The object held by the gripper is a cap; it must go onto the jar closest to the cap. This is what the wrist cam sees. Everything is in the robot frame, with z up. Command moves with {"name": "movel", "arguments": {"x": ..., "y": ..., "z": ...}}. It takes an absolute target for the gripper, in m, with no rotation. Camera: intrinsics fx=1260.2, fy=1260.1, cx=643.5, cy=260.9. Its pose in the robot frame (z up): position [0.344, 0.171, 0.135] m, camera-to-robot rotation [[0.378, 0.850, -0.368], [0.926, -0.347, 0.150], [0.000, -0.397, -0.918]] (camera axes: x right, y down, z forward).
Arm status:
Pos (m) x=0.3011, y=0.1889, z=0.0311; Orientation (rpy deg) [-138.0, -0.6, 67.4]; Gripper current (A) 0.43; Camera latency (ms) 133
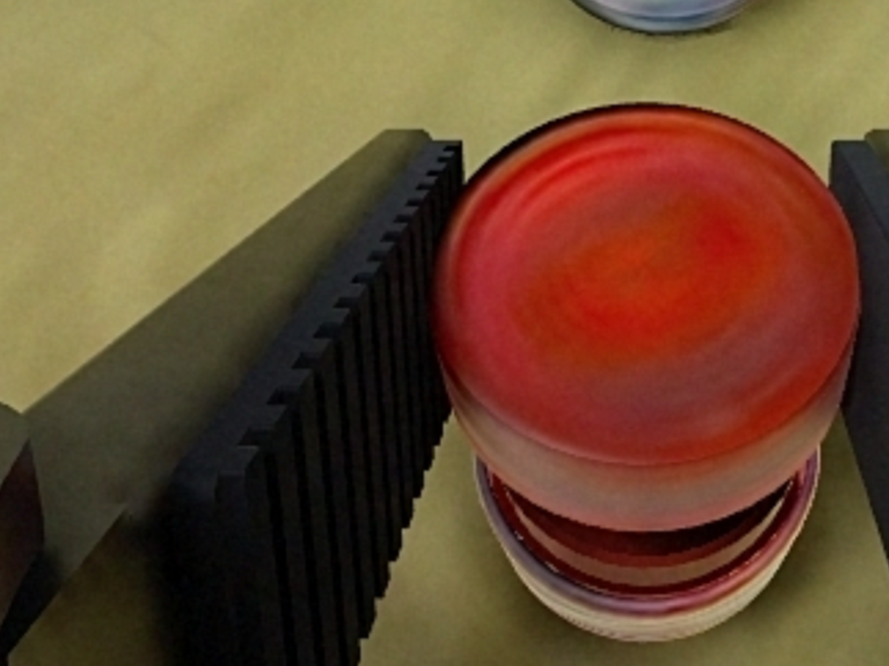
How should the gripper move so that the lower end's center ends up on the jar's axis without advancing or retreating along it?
{"name": "movel", "arguments": {"x": 0.3046, "y": 0.1876, "z": 0.0311}}
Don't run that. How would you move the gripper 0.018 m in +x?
{"name": "movel", "arguments": {"x": 0.3191, "y": 0.1889, "z": 0.0311}}
